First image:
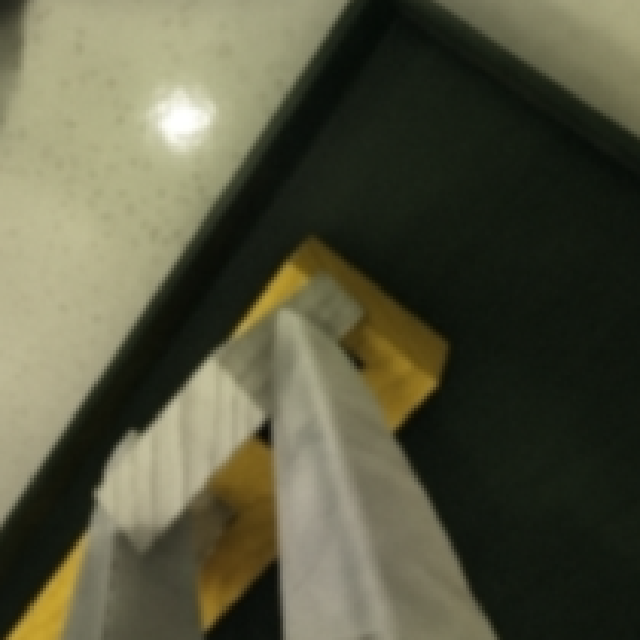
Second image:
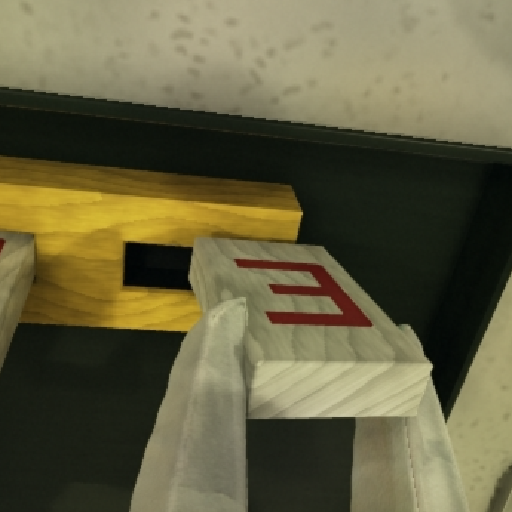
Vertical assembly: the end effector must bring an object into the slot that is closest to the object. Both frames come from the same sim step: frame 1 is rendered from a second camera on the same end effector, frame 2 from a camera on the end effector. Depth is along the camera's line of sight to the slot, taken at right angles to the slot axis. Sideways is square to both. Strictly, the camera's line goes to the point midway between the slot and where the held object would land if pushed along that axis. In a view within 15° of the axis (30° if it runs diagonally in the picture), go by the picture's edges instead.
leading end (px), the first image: (296, 342)
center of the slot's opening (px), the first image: (298, 395)
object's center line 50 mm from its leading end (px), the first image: (191, 442)
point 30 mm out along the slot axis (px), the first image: (249, 479)
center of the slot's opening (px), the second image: (192, 271)
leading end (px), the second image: (256, 262)
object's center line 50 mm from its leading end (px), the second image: (329, 373)
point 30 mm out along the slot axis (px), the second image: (196, 339)
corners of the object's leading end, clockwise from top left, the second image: (194, 235), (323, 245), (313, 286), (187, 279)
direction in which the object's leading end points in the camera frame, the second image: [-0.25, -0.43, 0.87]
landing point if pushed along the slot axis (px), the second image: (253, 250)
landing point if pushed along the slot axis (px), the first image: (305, 329)
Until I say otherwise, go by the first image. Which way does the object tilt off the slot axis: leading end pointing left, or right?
right
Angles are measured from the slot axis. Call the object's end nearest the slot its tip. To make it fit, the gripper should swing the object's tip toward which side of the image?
Left
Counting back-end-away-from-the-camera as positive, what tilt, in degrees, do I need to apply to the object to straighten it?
8 degrees
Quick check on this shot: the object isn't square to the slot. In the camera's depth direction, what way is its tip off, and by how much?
Away from the camera, 8°
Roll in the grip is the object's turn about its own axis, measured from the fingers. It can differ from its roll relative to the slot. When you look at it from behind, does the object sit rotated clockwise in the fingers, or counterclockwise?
counterclockwise
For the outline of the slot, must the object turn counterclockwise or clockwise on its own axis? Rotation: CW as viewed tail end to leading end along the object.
counterclockwise
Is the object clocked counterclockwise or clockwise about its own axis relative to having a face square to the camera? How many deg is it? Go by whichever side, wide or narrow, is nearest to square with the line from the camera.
counterclockwise, 4°
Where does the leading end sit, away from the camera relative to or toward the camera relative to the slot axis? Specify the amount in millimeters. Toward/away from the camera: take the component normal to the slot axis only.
toward, 16.0 mm
